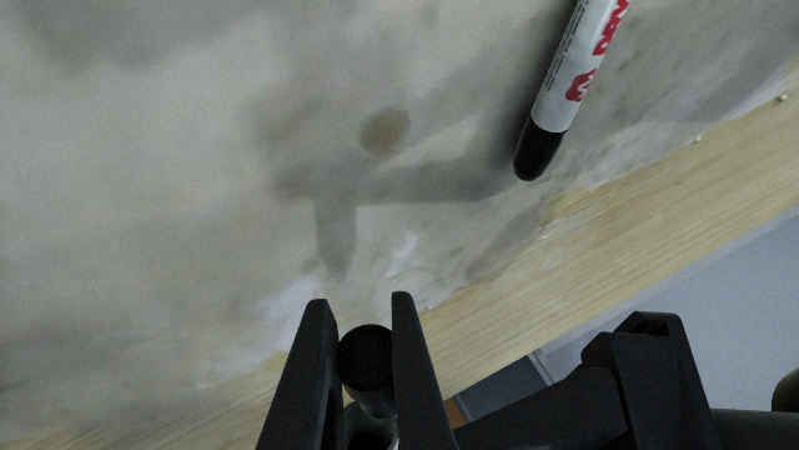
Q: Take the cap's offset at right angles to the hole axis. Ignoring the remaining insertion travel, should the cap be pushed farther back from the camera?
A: No.

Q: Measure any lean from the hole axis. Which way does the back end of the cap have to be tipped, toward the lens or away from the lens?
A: Away from the lens

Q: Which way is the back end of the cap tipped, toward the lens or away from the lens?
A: Toward the lens

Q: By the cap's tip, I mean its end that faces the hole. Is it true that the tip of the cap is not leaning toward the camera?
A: Yes

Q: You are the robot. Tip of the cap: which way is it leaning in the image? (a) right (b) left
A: a

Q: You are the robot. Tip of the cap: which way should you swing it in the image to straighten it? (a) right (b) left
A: b

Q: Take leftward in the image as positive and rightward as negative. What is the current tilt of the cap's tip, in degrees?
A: -8°

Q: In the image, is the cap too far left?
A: No

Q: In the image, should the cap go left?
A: Yes
